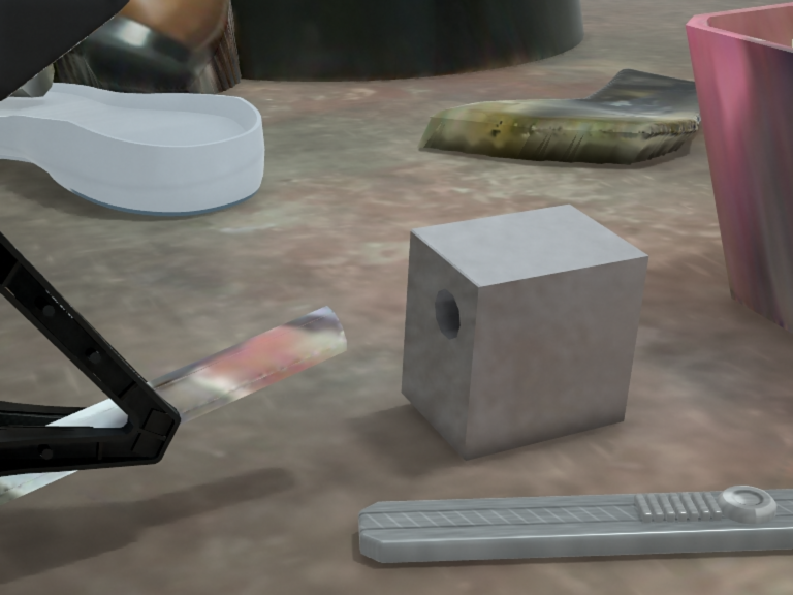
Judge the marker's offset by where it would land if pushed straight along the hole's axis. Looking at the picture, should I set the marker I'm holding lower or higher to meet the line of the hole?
lower

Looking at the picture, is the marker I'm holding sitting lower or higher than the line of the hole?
higher

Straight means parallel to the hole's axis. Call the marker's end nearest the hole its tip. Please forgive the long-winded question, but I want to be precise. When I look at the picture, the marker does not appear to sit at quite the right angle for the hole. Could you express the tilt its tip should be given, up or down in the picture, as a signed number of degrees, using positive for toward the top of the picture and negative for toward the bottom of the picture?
-12°

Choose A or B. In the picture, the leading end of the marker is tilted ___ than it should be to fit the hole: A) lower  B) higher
B

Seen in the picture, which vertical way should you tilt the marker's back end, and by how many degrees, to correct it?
Up, 12°

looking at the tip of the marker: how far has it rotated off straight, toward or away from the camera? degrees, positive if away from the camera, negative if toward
-4°

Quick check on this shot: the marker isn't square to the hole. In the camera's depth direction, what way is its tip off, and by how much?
Toward the camera, 4°
